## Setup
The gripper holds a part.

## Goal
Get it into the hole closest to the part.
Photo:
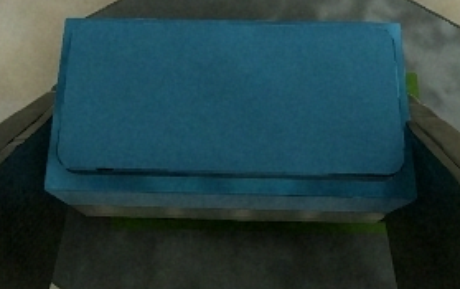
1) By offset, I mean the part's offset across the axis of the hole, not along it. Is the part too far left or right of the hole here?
left

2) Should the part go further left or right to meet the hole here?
right

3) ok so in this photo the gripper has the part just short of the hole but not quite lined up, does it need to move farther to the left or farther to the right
farther to the right

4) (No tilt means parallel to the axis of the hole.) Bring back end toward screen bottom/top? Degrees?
Toward screen bottom, 6.9°

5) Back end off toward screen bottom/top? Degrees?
Toward screen top, 6.9°
